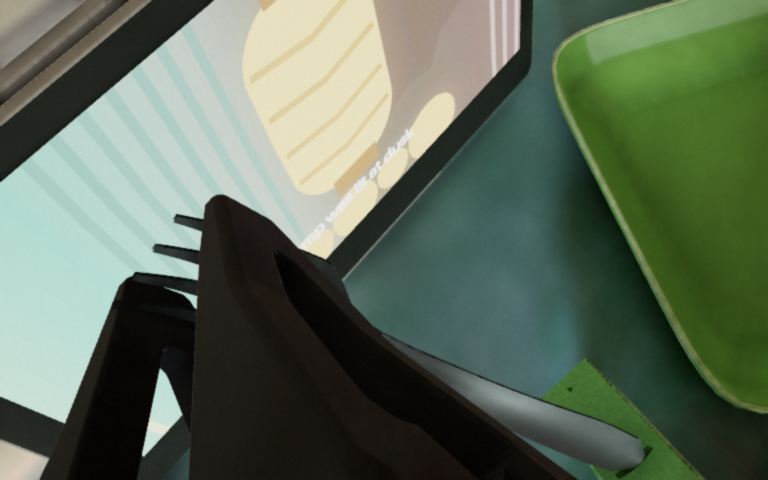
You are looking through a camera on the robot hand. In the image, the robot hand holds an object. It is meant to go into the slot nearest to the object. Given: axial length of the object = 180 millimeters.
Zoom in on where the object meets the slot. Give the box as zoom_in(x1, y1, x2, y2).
zoom_in(510, 280, 710, 480)
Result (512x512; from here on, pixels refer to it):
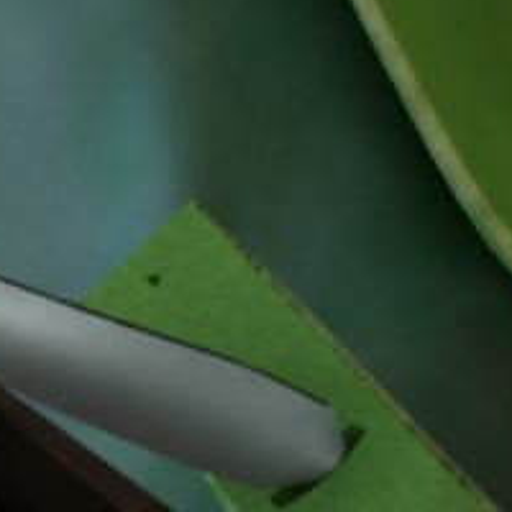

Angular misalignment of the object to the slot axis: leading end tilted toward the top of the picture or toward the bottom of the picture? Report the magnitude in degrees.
2 degrees up

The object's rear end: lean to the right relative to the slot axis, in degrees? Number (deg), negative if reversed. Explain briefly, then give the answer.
Leading end at (328, 464)
50 mm back along its center line: (112, 368)
If it were straight, that would be at (171, 337)
The difference has a component of 65.2 px to the left
At about 8.71 px/mm, that's 65.2 / 8.71 = 7.5 mm
Its rear end leans asin(7.5 / 50) = 9° that way, so its leading end points to the right
Answer: -9

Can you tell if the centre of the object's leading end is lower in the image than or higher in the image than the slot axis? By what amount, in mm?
4.3 mm lower
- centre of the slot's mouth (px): (319, 467)
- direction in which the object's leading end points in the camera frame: [0.70, 0.40, 0.59]
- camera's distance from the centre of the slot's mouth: 26.6 cm
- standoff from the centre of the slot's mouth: 13.5 mm
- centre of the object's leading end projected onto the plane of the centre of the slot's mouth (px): (363, 492)
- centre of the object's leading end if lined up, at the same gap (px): (283, 439)
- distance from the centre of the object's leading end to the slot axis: 6.7 mm
